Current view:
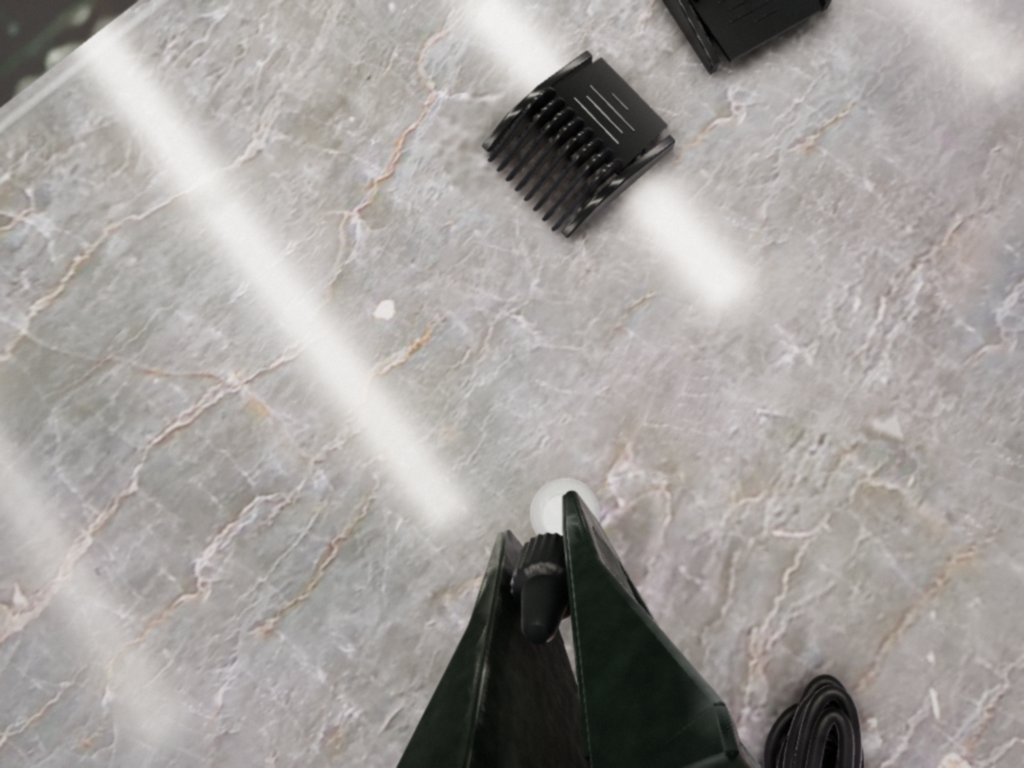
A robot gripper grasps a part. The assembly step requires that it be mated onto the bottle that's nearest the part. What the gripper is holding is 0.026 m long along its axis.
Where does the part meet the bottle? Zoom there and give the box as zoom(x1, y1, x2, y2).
zoom(450, 470, 650, 670)
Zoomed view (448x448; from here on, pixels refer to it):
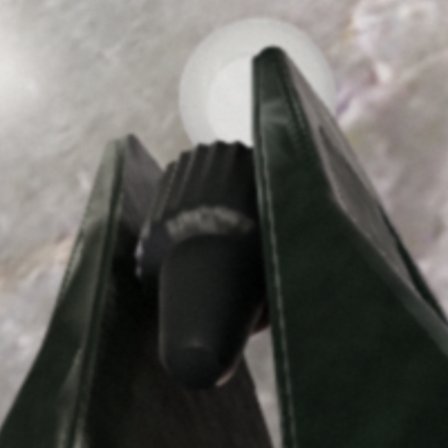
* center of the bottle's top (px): (255, 105)
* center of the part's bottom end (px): (230, 208)
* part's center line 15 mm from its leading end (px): (211, 296)
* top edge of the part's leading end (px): (225, 139)
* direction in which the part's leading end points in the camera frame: [0.17, -0.30, 0.94]
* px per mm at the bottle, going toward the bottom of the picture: 8.5
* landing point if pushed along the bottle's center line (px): (239, 172)

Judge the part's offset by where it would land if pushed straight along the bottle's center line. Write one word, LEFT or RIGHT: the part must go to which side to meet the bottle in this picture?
RIGHT

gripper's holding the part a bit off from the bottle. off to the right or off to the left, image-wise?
to the left

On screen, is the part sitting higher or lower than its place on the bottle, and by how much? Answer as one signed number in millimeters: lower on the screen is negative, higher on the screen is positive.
-7.8 mm

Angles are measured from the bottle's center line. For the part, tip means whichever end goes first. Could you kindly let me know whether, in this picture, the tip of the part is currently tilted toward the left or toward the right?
The tip is tilted toward the right.

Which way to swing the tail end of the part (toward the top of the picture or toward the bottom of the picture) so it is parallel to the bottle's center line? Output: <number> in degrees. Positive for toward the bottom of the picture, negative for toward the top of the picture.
-24

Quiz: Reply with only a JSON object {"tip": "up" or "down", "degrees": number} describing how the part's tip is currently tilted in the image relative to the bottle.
{"tip": "up", "degrees": 24}
